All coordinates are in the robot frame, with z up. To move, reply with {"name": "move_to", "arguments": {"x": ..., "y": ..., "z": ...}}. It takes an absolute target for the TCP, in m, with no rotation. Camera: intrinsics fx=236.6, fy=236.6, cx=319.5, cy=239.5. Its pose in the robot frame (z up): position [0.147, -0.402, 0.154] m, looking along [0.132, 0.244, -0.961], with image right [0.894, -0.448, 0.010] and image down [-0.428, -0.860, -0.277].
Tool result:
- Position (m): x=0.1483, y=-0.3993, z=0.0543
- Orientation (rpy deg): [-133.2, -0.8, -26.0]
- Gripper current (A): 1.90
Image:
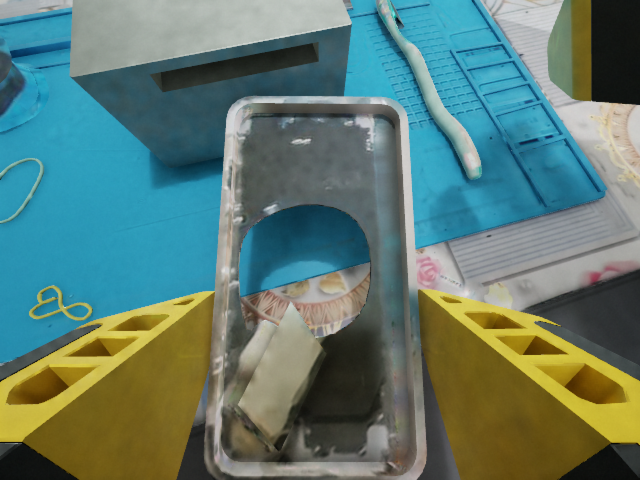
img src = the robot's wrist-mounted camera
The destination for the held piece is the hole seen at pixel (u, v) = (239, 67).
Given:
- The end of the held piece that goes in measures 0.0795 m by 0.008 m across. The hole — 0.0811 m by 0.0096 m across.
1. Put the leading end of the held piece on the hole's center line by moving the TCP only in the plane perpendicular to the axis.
{"name": "move_to", "arguments": {"x": 0.1172, "y": -0.3926, "z": 0.0524}}
